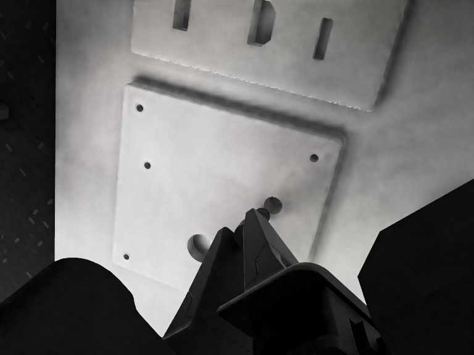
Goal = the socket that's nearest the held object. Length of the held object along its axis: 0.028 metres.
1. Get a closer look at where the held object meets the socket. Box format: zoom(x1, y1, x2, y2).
zoom(220, 180, 320, 280)
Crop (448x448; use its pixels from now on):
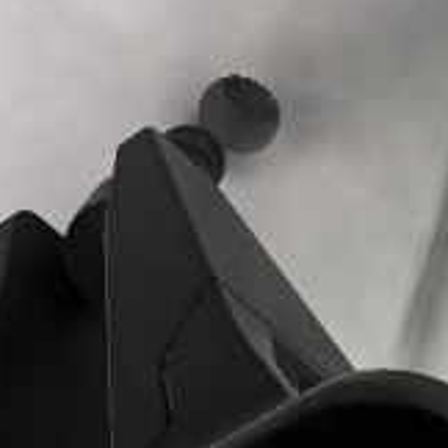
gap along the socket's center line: 2.2 mm
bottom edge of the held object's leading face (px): (188, 194)
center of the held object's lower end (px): (189, 158)
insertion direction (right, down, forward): [0.34, -0.33, 0.88]
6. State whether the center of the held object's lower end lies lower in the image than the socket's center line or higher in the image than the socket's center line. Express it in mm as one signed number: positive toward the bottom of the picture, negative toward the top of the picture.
5.0
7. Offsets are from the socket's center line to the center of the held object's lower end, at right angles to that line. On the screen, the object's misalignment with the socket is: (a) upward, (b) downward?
(b) downward
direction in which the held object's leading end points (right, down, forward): [0.27, -0.26, 0.93]
